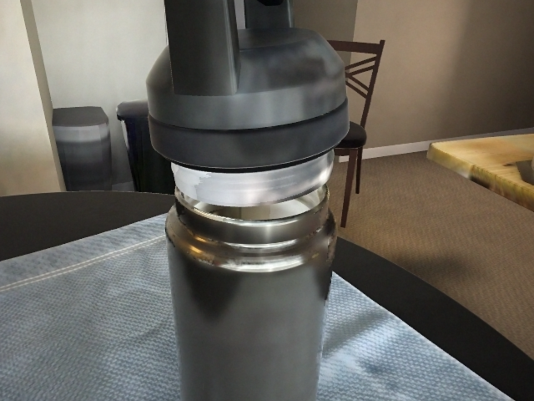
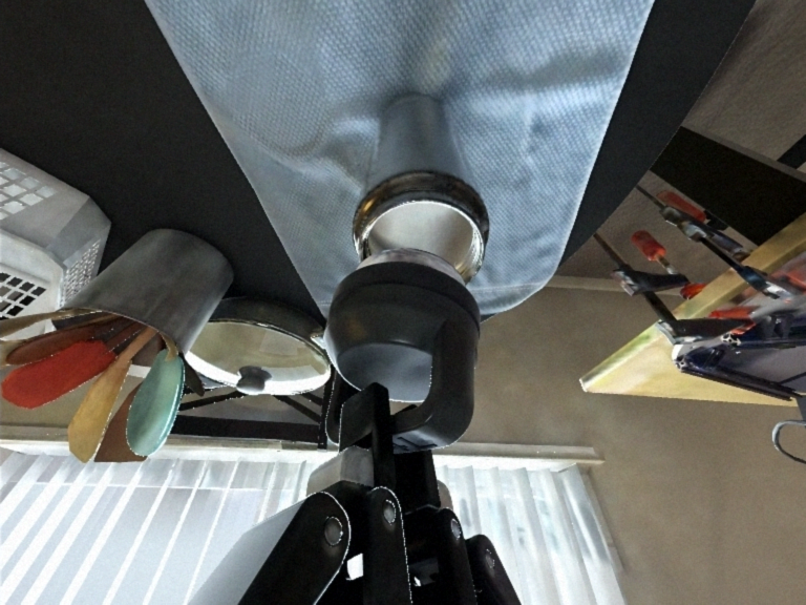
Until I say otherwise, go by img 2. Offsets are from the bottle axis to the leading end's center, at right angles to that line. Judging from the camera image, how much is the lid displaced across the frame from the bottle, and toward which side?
8.1 mm toward the left
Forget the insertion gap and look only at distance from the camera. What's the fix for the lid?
Move it toward the camera.
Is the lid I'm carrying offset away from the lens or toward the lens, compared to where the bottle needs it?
It's offset away from the lens.
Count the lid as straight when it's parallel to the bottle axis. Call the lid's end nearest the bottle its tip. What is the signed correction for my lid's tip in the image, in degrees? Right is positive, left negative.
-6.3°
